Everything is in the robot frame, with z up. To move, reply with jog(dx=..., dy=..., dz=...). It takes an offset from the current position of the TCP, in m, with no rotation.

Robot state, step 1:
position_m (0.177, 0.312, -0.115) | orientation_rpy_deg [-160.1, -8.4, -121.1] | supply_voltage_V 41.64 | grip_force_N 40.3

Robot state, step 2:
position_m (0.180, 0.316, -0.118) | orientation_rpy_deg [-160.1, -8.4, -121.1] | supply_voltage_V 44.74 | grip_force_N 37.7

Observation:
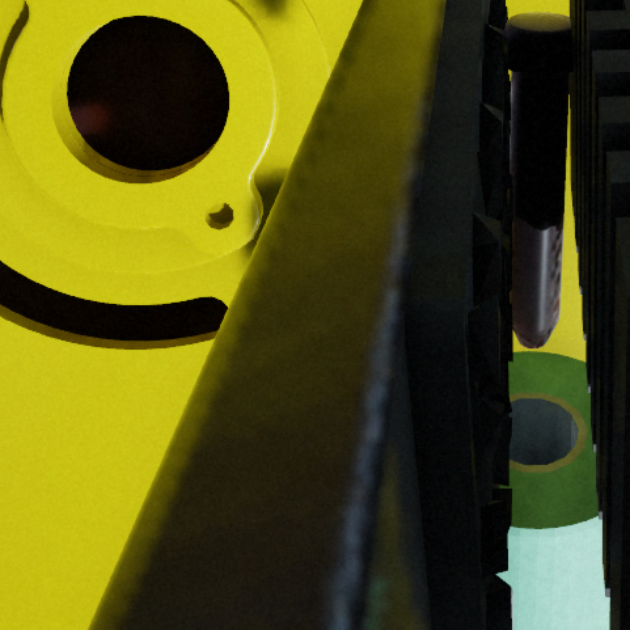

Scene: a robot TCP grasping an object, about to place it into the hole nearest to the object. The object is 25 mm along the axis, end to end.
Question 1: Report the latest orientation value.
[-160.1, -8.4, -121.1]

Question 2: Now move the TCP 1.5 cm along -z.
jog(dx=0.000, dy=0.000, dz=-0.015)
